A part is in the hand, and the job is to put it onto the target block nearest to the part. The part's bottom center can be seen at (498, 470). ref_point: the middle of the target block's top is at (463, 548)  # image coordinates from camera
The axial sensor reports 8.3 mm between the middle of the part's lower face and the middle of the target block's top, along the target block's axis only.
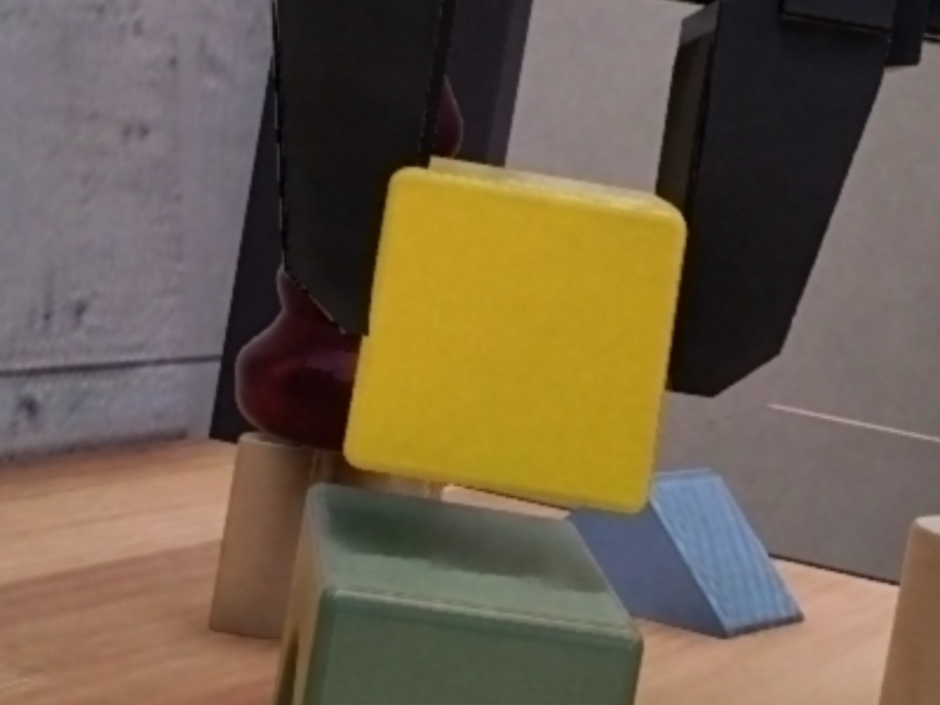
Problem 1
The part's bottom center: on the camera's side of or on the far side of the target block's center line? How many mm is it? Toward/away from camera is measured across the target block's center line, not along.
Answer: Far side, 0.3 mm
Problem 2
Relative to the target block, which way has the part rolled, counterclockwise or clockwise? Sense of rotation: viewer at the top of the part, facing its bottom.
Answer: Clockwise
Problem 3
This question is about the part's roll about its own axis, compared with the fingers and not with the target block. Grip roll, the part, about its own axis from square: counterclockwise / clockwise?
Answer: Clockwise
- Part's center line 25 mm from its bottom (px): (540, 222)
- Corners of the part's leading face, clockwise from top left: (364, 426), (642, 473), (646, 517), (339, 466)
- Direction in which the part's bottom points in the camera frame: [-0.17, 0.98, 0.08]
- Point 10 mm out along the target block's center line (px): (480, 449)
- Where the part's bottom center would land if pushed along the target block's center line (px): (484, 551)
